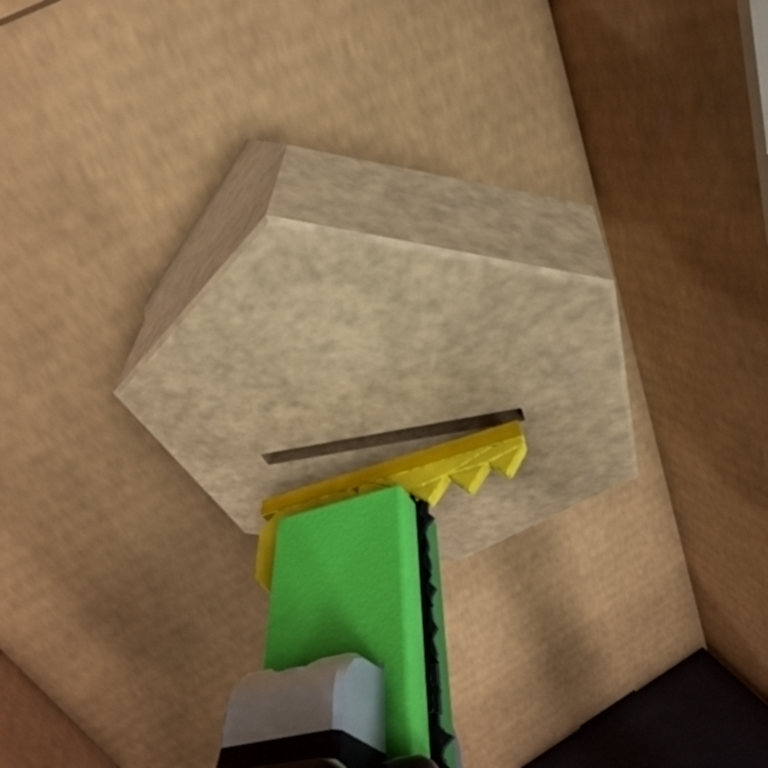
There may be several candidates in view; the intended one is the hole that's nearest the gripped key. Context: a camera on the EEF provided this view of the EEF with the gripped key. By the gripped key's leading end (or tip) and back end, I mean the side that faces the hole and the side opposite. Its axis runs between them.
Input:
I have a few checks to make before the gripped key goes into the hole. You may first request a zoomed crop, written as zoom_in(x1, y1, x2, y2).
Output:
zoom_in(180, 260, 620, 700)
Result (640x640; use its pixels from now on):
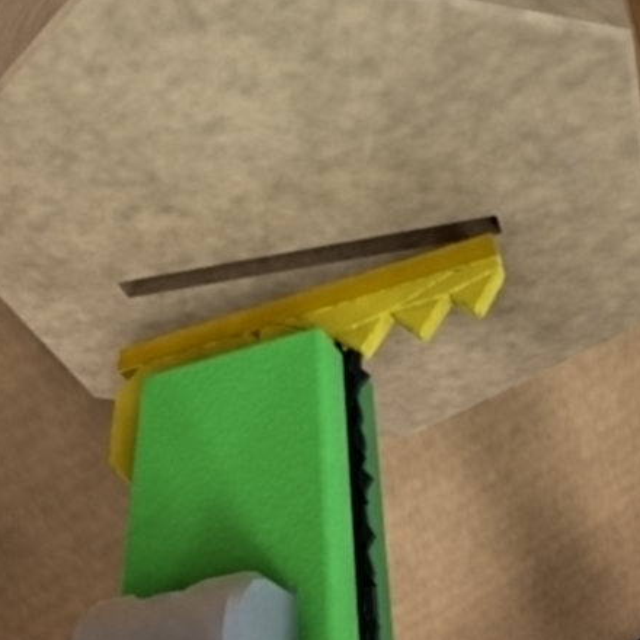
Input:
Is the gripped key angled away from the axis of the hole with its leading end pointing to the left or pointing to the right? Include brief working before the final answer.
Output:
Leading end at [298, 300]
10 mm back along its center line: [301, 370]
If it were straight, that would be at [293, 371]
The difference has a component of 7.2 px to the right
At about 8.69 px/mm, that's 7.2 / 8.69 = 0.8 mm
Its back end leans asin(0.8 / 10) = 5° that way, so its leading end points to the left
So: Left
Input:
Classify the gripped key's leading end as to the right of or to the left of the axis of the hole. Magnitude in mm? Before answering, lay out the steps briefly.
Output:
Leading end at [298, 300], hole at [300, 259]
Gap along the axis ≈ 6.7 mm
Pushed straight in, it lands at [300, 257]
Its miss has a component of 0.6 px to the right
Scale that way ≈ 7.88 px/mm
Offset = 0.6 / 7.88 = 0.1 mm
So: 0.1 mm right
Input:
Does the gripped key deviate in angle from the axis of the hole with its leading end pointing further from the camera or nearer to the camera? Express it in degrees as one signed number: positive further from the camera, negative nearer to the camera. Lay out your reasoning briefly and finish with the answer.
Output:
If it were straight, the gripped key would be seen about 54° from end-on
It's seen about 54° from end-on
Its back end leans 54 - 54 = 0°
So: 0
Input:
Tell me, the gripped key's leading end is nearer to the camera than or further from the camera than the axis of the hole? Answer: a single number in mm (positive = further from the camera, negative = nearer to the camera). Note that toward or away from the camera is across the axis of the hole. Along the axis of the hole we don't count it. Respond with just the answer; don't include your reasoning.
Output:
-0.5
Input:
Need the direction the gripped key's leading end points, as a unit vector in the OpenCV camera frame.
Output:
[-0.03, -0.73, 0.69]
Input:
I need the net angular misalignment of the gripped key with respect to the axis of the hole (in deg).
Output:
5
